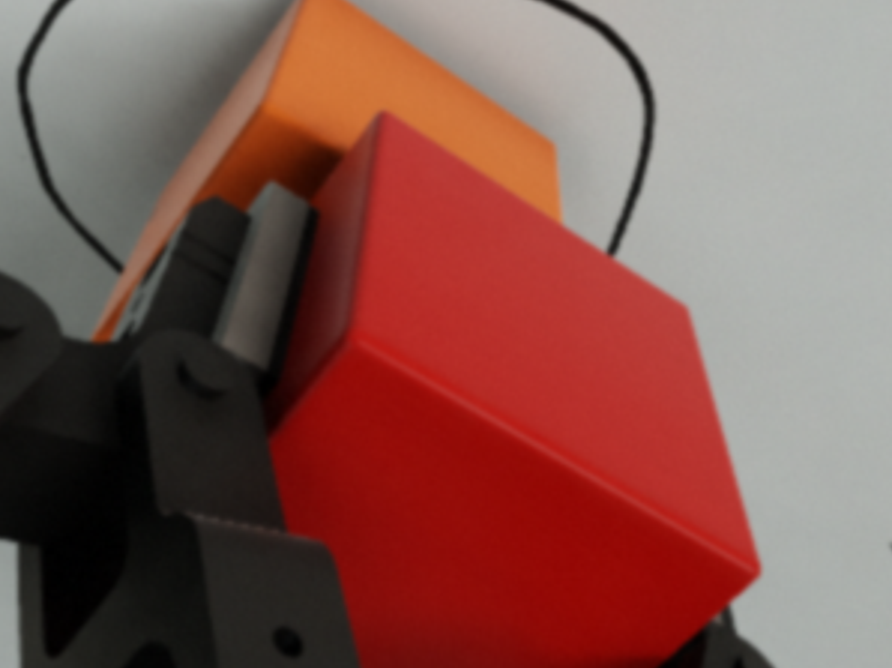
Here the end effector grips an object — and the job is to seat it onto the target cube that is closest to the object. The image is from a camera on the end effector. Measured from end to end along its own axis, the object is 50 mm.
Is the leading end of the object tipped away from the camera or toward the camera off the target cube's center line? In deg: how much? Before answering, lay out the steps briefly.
If it were straight, the object would be seen about 35° from end-on
It's seen about 34° from end-on
Its tail end leans 35 - 34 = 1° toward the camera, so its leading end points away from the camera
Answer: 1° away
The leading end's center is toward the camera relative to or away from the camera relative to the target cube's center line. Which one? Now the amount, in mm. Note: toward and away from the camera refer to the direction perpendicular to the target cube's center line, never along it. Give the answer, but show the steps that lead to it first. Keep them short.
Leading end at (432, 340), target cube at (322, 333)
Gap along the axis ≈ 3.8 mm
Pushed straight on, it lands at (433, 324)
Its miss has a component of 24.6 px toward the camera
Scale that way ≈ 5.9 px/mm
Offset = 24.6 / 5.9 = 4.2 mm
Answer: 4.2 mm toward
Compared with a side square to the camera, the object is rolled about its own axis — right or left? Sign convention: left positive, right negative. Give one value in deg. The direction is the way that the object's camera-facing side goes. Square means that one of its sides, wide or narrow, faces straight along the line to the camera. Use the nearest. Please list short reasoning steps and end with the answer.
Across its leading end, its midline runs from (274, 246) to (576, 426)
Square to the camera, that would run from (247, 333) to (615, 347)
So it's rolled about 33° right
Answer: -33
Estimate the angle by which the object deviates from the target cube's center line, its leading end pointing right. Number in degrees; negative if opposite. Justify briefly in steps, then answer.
Leading end at (432, 340)
50 mm back along its center line: (420, 616)
If it were straight, that would be at (408, 624)
The difference has a component of 10.1 px right
At about 9.81 px/mm, that's 10.1 / 9.81 = 1.0 mm
Its tail end leans asin(1.0 / 50) = 1° that way, so its leading end points left
Answer: -1
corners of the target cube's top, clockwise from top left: (261, 104), (573, 305), (371, 519), (79, 360)
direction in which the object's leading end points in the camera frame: [-0.01, -0.50, 0.86]
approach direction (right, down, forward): [0.02, -0.52, 0.85]
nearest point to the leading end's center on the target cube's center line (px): (318, 349)
